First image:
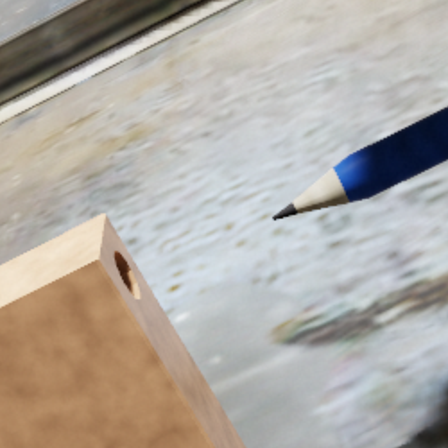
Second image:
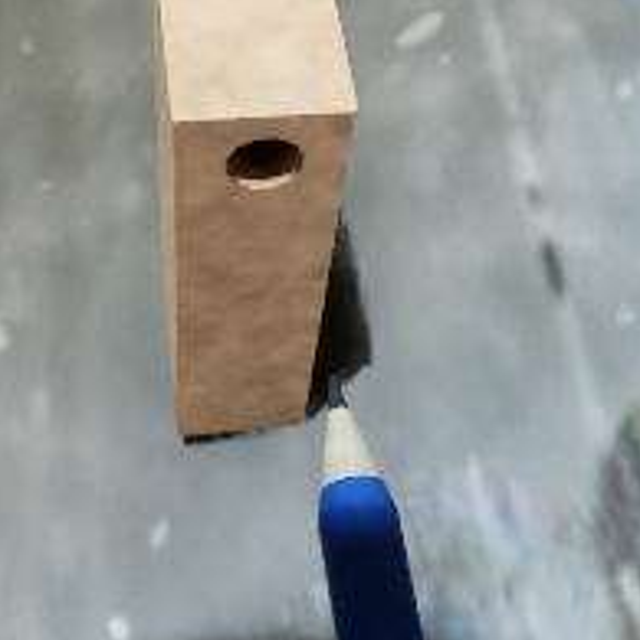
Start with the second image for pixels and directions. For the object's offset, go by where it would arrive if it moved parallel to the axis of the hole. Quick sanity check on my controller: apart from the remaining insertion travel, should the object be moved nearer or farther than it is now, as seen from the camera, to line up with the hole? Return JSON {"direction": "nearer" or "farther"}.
{"direction": "nearer"}
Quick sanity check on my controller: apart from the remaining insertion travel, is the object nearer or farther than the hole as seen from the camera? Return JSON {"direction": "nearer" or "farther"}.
{"direction": "farther"}
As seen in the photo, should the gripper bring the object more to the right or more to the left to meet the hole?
It should bring it more to the left.
